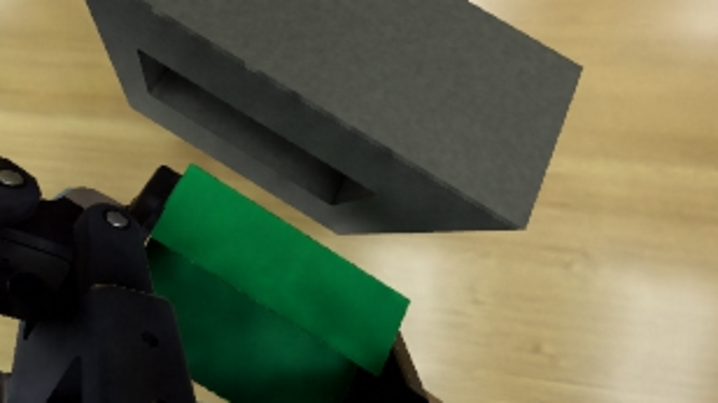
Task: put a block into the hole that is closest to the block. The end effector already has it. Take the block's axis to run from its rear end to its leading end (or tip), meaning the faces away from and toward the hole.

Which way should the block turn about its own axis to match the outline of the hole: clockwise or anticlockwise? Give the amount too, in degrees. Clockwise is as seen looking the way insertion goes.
5° anticlockwise
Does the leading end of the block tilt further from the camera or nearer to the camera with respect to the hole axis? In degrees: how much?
0°
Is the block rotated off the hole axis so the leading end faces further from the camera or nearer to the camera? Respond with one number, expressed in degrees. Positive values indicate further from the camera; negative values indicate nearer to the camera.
0
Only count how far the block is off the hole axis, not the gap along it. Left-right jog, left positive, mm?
21.8 mm
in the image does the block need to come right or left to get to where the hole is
left
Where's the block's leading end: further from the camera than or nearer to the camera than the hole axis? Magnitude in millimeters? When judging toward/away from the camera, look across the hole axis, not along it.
Hard to tell from this view: somewhere between 3.0 mm further and 14.0 mm further. I'd look again from closer, or from another side.
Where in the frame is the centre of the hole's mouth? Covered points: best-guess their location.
x=246, y=136
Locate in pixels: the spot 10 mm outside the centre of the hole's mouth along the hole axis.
x=227, y=167
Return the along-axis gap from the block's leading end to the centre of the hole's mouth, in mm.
16.0
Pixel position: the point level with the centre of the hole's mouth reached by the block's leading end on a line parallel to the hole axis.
x=311, y=180
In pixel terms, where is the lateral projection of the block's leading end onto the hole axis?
x=215, y=186
